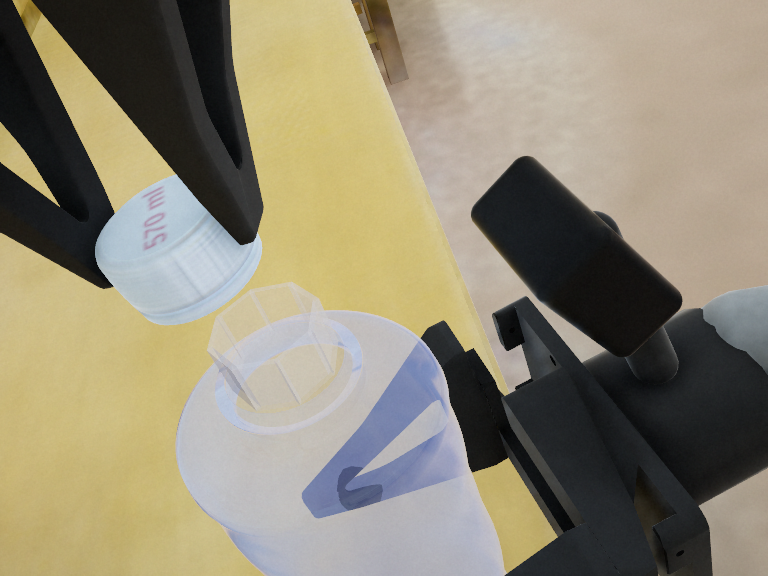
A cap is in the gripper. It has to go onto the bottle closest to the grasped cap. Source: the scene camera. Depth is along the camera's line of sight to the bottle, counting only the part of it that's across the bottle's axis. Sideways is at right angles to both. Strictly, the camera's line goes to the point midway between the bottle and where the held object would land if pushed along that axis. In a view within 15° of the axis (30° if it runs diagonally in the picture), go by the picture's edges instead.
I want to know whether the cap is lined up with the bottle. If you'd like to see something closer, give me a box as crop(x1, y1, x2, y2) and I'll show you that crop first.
crop(50, 150, 370, 470)
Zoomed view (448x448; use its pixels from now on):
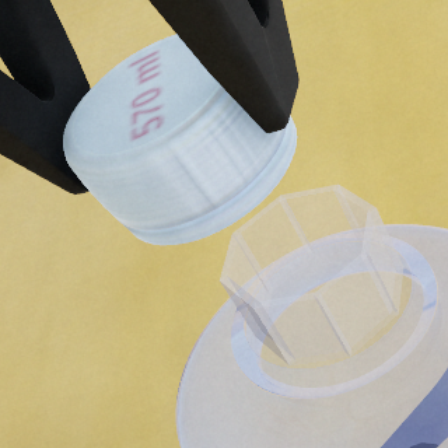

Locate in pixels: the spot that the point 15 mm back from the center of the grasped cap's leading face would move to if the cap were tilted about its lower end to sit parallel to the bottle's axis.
[171, 105]

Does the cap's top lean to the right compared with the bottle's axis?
no

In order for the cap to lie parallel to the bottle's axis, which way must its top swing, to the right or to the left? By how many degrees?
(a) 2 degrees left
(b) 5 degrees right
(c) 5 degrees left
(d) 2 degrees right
b

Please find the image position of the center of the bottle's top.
[297, 243]

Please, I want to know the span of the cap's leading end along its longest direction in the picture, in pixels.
197 px

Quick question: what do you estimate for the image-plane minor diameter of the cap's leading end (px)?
103 px

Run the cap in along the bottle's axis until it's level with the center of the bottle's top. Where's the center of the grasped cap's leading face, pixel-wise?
[237, 216]

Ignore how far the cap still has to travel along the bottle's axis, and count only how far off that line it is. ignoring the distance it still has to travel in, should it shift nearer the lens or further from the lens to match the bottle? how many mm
nearer the lens, 14.3 mm

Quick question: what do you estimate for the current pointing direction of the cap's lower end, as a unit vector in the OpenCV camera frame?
[0.37, 0.68, 0.64]

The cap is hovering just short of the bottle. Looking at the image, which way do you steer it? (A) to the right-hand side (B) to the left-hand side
A

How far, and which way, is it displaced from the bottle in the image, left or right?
6.5 mm left

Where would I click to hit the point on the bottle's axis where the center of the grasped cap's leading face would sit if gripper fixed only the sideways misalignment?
[273, 199]

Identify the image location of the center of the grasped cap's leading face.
[212, 173]

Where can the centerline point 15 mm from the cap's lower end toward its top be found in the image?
[162, 108]
